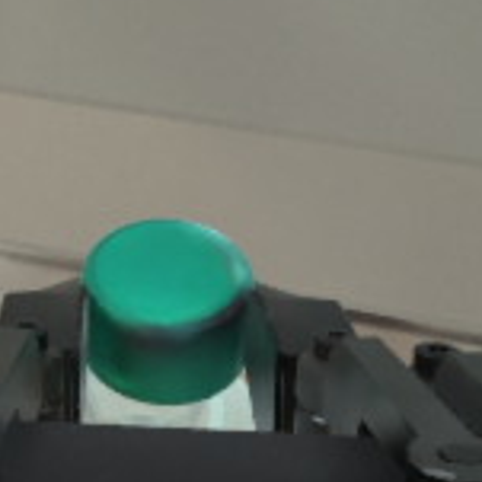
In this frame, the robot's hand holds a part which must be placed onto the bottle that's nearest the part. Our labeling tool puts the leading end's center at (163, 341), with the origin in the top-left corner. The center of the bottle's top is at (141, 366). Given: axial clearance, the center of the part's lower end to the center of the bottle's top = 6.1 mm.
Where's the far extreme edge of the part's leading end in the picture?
(163, 281)

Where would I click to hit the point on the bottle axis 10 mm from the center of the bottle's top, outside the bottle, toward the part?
(141, 340)

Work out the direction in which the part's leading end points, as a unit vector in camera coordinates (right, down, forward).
[0.01, 0.81, 0.58]

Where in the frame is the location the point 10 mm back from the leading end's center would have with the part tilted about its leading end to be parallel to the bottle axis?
(164, 314)

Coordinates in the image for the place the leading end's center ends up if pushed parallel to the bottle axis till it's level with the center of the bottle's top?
(163, 356)

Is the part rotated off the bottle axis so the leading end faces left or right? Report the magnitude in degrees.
1 deg left

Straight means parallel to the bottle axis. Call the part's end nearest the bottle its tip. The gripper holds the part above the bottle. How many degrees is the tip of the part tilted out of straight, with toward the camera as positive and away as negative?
+15°

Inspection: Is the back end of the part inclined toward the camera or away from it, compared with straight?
The back end is inclined 15° away from the camera.
